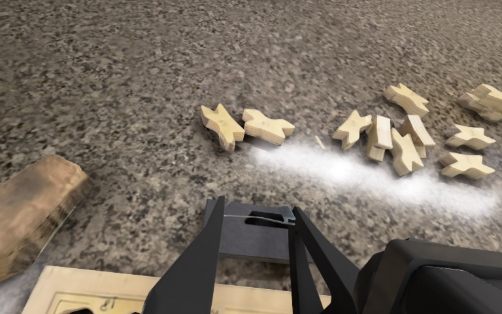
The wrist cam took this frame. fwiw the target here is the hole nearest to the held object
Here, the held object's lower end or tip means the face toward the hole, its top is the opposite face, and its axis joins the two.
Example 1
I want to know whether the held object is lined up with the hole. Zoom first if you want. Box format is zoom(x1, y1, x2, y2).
zoom(140, 70, 350, 280)
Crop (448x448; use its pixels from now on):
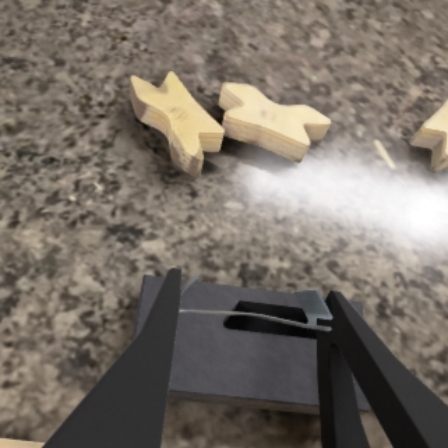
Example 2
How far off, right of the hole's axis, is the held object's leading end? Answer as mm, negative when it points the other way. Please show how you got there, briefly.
Lower end at (242,301), hole at (281,320)
Gap along the axis ≈ 40.0 mm
Pushed straight in, it lands at (224,334)
Its miss has a component of 57.3 px left
Scale that way ≈ 2.48 px/mm
Offset = 57.3 / 2.48 = 23.1 mm
Answer: -23.1
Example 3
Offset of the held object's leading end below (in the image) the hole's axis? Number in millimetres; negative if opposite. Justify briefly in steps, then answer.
Lower end at (242,301), hole at (281,320)
Gap along the axis ≈ 40.0 mm
Pushed straight in, it lands at (224,334)
Its miss has a component of 16.7 px down in the image
Scale that way ≈ 2.52 px/mm
Offset = 16.7 / 2.52 = 6.6 mm
Answer: 6.6
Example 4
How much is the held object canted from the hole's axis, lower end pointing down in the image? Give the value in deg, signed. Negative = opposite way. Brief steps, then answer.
Lower end at (242,301)
20 mm back along its center line: (255,301)
If it were straight, that would be at (254,279)
The difference has a component of 20.6 px down in the image
At about 3.33 px/mm, that's 20.6 / 3.33 = 6.2 mm
Its top leans asin(6.2 / 20) = 18° that way, so its lower end points up in the image
Answer: -18
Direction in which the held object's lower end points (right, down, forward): [-0.18, 0.22, 0.96]
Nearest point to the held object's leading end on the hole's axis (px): (309,285)
